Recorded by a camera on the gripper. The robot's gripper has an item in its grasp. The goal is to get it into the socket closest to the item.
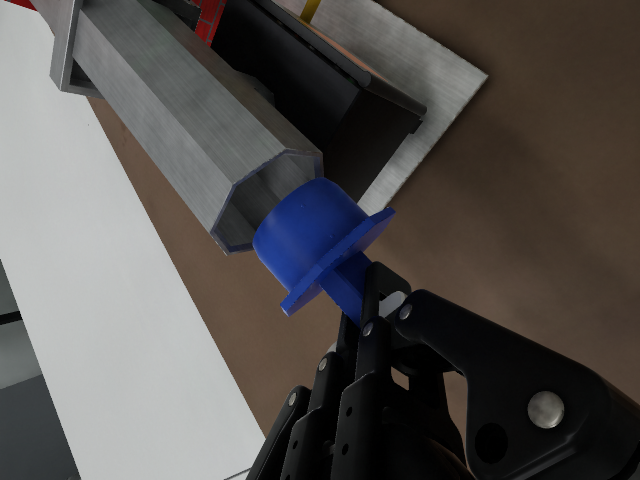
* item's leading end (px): [291, 214]
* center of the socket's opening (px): [273, 206]
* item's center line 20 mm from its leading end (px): [320, 245]
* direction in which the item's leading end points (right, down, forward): [-0.68, -0.71, 0.19]
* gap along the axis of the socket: 4.8 mm
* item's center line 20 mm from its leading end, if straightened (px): [319, 244]
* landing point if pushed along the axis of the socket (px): [285, 207]
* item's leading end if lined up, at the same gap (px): [280, 213]
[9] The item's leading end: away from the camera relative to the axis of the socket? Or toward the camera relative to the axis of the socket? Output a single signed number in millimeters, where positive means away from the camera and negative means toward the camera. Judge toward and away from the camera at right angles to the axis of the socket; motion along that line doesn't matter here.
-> 8.2
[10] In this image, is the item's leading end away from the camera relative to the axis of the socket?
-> yes
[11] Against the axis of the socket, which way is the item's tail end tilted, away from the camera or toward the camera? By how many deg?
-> away, 9°
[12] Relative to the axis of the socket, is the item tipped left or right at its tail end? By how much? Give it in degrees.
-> right, 1°
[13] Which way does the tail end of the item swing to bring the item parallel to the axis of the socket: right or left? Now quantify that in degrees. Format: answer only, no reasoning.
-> left, 1°
